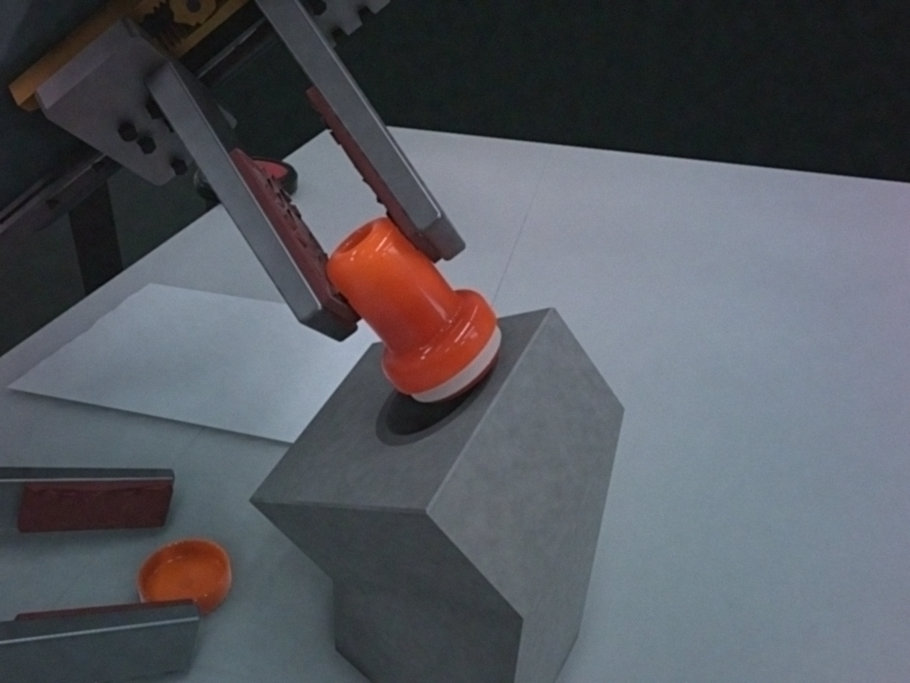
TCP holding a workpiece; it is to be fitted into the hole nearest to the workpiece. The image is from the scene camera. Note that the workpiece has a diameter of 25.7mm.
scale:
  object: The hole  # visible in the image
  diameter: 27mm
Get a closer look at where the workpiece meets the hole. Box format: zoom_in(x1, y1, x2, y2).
zoom_in(250, 100, 610, 460)
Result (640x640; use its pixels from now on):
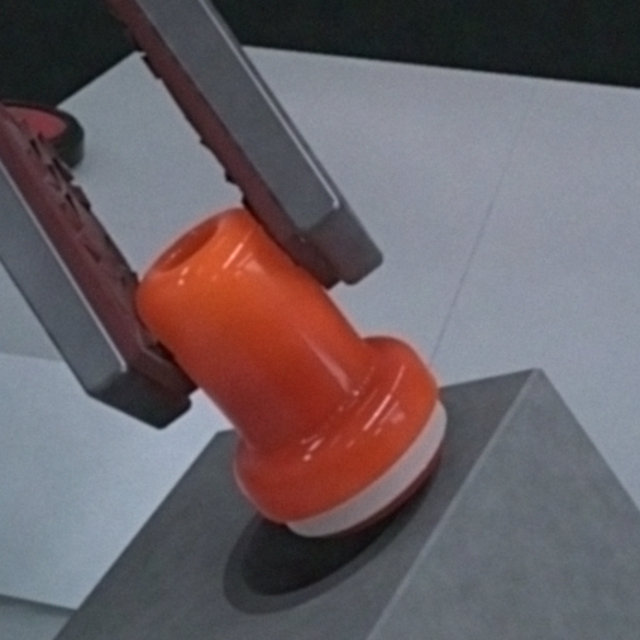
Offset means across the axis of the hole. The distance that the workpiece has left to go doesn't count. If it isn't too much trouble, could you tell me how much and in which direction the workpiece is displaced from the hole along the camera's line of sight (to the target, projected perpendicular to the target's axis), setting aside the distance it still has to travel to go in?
5.9 mm toward the camera
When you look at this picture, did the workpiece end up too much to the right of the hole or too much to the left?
right
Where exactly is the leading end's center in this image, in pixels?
x=373, y=475
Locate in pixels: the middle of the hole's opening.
x=329, y=513
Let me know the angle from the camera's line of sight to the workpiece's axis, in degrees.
64°
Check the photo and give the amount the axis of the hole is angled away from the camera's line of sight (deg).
64°
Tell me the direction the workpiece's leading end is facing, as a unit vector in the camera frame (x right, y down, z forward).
[0.57, 0.71, 0.41]
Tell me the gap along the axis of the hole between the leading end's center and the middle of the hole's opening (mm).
3.0 mm
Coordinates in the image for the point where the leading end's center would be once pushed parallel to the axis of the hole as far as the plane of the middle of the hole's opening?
x=387, y=493
